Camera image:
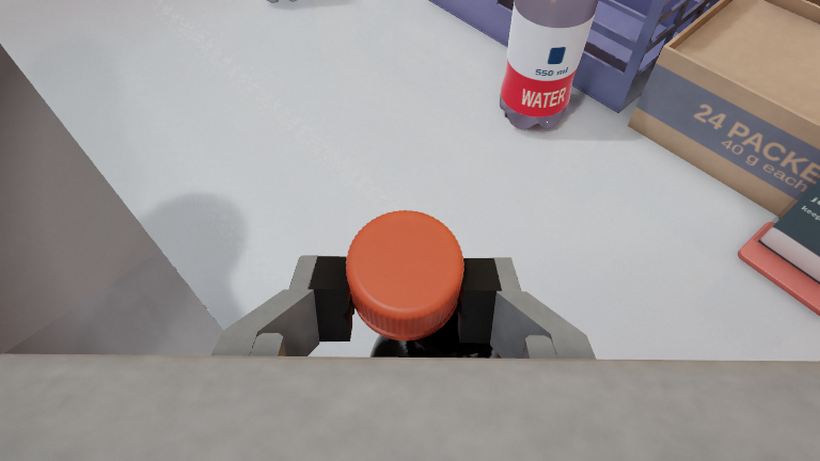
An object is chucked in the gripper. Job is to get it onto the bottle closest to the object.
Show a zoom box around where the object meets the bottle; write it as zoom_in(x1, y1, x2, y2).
zoom_in(230, 151, 540, 461)
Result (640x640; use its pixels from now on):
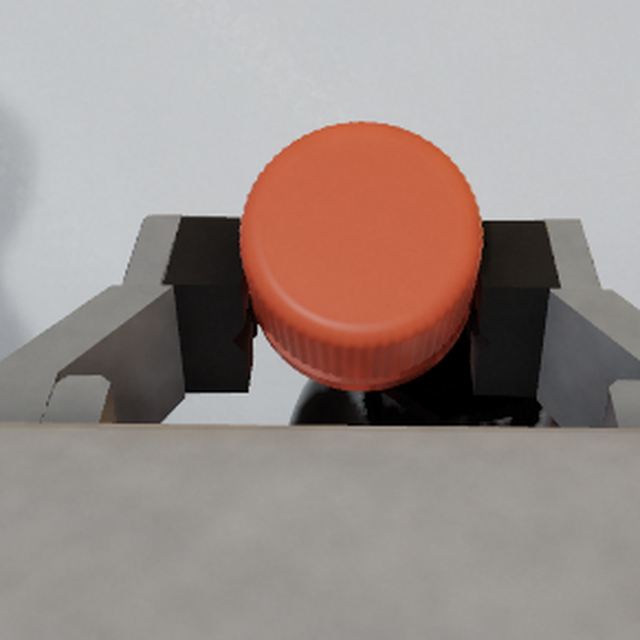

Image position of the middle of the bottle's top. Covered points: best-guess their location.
(457, 344)

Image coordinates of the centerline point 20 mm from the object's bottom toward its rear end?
(361, 229)

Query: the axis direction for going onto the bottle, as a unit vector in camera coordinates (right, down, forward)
[0.03, 0.55, 0.84]

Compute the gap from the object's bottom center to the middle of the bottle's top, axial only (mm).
7.8 mm

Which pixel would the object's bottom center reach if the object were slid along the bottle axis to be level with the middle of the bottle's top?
(364, 305)

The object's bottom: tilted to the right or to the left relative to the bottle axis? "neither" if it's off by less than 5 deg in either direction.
neither

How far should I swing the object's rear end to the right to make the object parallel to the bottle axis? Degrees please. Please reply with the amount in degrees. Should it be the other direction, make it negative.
-2

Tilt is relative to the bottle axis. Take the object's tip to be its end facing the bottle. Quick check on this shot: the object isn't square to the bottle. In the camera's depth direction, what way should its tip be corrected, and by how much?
Toward the camera, 9°

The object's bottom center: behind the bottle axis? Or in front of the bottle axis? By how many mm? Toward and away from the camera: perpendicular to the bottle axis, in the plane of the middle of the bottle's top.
behind, 5.8 mm

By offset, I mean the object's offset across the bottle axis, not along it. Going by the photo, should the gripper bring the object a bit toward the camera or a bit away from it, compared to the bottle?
A bit toward the camera, 5.8 mm.

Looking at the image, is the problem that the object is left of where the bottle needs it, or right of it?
It's left of it.
